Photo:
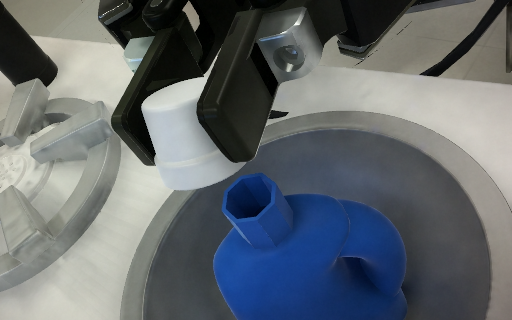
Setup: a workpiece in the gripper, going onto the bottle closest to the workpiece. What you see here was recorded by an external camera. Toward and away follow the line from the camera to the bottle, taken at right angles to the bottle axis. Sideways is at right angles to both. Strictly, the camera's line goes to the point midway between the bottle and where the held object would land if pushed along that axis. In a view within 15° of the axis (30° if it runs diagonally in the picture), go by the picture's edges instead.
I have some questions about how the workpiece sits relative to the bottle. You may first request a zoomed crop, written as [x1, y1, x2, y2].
[40, 0, 350, 310]
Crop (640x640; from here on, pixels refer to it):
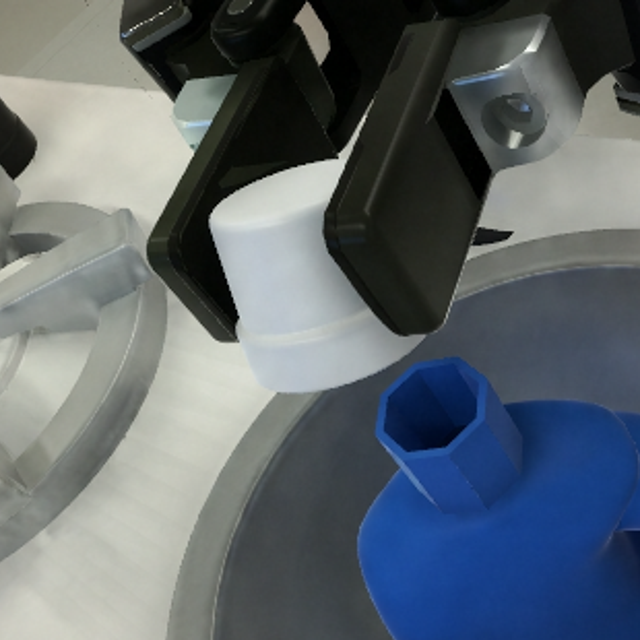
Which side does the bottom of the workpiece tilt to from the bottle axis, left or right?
left
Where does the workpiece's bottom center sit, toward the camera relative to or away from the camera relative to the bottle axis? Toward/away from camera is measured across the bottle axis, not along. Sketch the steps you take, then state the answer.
Bottom at (343, 344), bottle at (430, 406)
Gap along the axis ≈ 29.8 mm
Pushed straight on, it lands at (424, 456)
Its miss has a component of 37.0 px toward the camera
Scale that way ≈ 4.87 px/mm
Offset = 37.0 / 4.87 = 7.6 mm
Answer: toward
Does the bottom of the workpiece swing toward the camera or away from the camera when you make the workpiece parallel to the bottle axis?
away
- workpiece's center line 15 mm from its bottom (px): (307, 245)
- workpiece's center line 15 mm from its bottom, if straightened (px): (293, 275)
